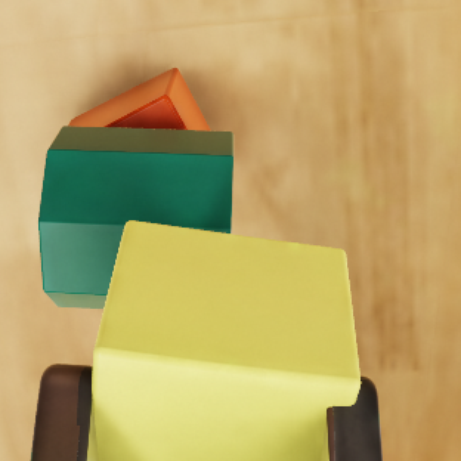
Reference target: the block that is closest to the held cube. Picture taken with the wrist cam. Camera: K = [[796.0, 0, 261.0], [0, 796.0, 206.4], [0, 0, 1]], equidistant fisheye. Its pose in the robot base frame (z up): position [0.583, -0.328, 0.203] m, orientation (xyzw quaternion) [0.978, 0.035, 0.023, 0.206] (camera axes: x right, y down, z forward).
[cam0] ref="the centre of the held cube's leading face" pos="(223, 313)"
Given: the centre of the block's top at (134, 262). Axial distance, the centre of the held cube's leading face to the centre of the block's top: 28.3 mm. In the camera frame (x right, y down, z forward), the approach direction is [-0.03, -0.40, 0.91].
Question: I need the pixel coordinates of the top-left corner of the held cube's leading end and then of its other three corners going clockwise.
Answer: (126, 216), (346, 246), (309, 397), (113, 372)
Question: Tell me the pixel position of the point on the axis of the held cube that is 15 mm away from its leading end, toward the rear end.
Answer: (221, 370)
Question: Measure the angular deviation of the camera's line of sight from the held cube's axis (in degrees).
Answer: 33
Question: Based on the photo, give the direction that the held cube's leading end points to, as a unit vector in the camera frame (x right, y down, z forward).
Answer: [-0.02, -0.43, 0.90]
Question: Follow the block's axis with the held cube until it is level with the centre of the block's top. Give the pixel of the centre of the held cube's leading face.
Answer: (225, 236)
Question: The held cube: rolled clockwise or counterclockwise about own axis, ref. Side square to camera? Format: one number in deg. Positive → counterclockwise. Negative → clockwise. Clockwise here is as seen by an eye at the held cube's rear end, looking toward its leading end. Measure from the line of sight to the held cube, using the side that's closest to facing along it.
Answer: -6
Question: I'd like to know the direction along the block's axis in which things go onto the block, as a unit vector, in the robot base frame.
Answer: [0.00, 0.00, -1.00]
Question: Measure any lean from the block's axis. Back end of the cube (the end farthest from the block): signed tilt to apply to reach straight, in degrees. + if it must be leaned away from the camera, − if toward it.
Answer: -2°
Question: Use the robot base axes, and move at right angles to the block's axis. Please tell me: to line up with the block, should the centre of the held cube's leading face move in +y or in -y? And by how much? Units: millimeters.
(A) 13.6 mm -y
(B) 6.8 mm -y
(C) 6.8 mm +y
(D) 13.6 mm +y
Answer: B
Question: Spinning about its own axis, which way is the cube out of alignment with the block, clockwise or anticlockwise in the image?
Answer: It's out clockwise.
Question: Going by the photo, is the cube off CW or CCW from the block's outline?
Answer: It's off 5° CW.
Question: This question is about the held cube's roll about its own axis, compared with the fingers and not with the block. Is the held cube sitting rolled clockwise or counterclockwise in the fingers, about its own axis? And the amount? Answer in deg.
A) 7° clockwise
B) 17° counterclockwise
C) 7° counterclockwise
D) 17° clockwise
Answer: A
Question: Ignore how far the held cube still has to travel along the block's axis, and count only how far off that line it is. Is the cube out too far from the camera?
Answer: No
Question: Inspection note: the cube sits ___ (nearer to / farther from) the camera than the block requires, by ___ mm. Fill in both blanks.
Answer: Nearer to, 8.4 mm
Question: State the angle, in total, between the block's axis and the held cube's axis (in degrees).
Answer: 2
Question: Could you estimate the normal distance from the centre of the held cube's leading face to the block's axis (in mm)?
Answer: 18.9
